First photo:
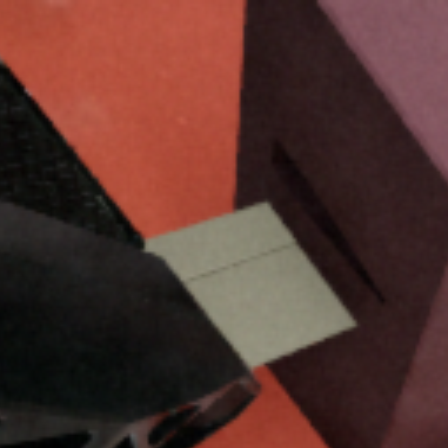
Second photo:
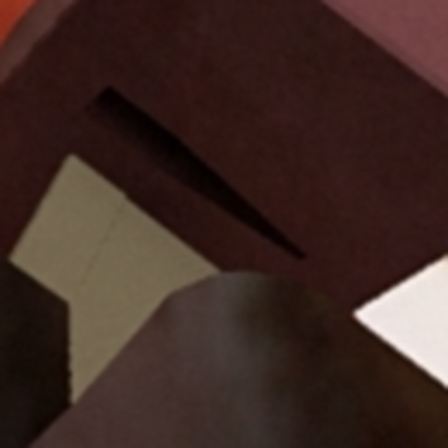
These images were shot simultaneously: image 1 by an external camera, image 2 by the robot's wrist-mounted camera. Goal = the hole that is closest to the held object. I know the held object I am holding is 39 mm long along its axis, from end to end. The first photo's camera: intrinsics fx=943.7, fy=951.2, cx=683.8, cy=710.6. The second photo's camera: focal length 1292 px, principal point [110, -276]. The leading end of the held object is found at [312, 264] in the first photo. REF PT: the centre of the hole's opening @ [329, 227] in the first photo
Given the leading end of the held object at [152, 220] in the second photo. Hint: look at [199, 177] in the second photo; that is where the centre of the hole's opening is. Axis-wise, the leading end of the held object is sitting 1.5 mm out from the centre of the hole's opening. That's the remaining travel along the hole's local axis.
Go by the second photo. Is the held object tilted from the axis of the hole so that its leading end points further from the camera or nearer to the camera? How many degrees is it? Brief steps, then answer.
If it were straight, the held object would be seen about 56° from end-on
It's seen about 55° from end-on
Its rear end leans 56 - 55 = 1° nearer to the camera, so its leading end points further from the camera
=> further, 1°
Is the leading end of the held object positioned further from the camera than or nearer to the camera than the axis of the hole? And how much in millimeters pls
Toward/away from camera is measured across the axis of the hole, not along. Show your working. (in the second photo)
The second photo: leading end at [152, 220], hole at [199, 177]
The first photo: leading end at [312, 264], hole at [329, 227]
Let g be the gap along the axis, d the offset away from the second photo's camera, and s the offset to the right in the second photo
s ≈ -2.1 mm
In the second photo it looks 5.3 mm out along the axis: 0.8 g + 0.6 d + 0.01 s = 5.3
In the first photo it looks 3.4 mm across the axis (down is positive): 0.71 d + 0.7 s = 3.4
Solving: g = 1.5 mm, d = 6.9 mm
=> further, 6.9 mm
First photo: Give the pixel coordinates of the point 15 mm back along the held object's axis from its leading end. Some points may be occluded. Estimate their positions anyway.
[211, 301]
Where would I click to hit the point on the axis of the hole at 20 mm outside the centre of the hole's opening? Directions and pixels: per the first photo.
[187, 278]
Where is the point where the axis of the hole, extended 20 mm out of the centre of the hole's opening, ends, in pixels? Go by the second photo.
[108, 374]
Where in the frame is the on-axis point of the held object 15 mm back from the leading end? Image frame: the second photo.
[86, 361]
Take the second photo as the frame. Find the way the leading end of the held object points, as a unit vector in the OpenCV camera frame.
[0.40, -0.48, 0.79]
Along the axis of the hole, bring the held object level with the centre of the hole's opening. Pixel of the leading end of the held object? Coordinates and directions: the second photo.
[159, 207]
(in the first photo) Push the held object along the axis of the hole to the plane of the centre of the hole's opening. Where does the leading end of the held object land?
[321, 261]
